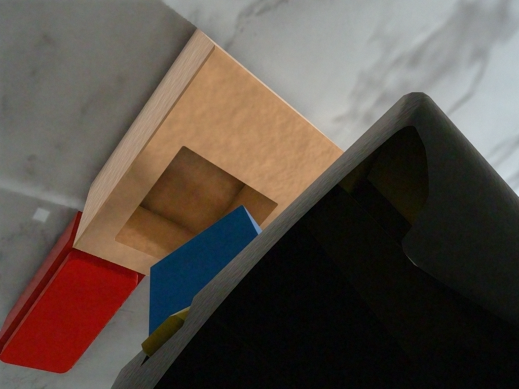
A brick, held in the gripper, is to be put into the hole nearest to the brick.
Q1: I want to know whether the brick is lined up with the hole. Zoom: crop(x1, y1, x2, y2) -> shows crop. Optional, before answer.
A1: crop(10, 50, 320, 360)
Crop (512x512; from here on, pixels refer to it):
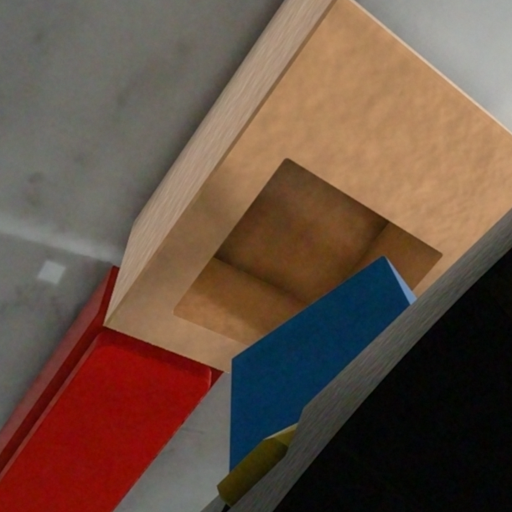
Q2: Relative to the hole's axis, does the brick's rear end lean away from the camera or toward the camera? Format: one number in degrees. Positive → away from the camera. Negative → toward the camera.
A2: -6
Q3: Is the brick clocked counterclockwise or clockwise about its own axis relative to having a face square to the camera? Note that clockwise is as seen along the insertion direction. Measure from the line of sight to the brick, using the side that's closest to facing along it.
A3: Counterclockwise
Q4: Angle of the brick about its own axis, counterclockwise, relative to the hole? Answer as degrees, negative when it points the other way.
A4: -20
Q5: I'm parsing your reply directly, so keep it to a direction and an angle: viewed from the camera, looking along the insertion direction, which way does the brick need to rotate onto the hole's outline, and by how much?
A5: counterclockwise 20°
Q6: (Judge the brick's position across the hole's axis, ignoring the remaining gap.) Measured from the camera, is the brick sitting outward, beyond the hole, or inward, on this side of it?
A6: Outward
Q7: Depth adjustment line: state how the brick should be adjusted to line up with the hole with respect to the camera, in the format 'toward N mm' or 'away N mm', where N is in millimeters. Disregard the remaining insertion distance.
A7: toward 11 mm
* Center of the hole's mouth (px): [312, 282]
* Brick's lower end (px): [357, 364]
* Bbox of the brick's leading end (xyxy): [230, 253, 469, 460]
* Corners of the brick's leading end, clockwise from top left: [230, 358], [383, 253], [469, 369], [335, 460]
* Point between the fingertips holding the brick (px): [396, 463]
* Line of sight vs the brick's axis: 37°
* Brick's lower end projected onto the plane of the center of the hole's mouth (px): [346, 321]
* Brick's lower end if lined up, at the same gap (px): [321, 324]
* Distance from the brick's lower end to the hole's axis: 12 mm
